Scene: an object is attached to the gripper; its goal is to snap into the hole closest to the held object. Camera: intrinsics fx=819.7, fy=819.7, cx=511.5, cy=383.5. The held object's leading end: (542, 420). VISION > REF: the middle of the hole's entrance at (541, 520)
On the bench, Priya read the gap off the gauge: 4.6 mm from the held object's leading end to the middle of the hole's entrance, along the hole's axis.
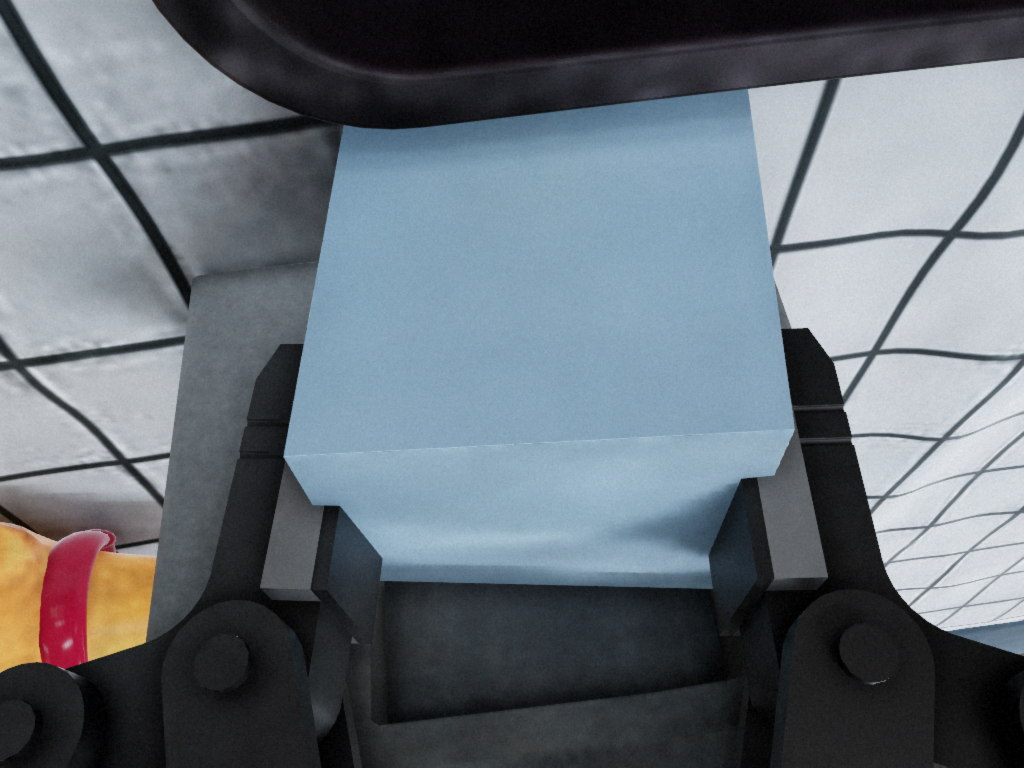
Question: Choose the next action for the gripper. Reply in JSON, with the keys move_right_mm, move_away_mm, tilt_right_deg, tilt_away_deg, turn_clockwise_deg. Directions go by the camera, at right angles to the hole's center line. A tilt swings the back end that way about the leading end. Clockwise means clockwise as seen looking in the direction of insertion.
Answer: {"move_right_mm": 0.2, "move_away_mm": -14.5, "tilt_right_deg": 0, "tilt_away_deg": 4, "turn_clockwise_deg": -8}
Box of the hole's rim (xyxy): [366, 358, 756, 726]
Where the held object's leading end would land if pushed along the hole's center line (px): (541, 434)
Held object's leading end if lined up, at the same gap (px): (541, 507)
